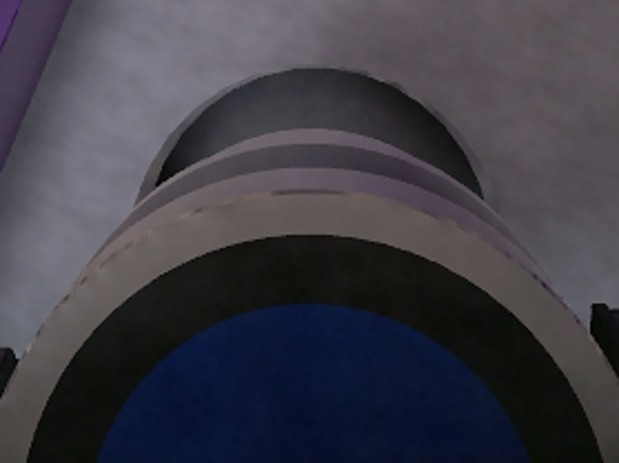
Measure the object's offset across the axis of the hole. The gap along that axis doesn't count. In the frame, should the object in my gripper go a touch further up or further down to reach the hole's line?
up

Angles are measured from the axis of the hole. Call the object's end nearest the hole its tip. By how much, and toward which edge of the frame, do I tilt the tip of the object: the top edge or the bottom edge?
8° toward the bottom edge
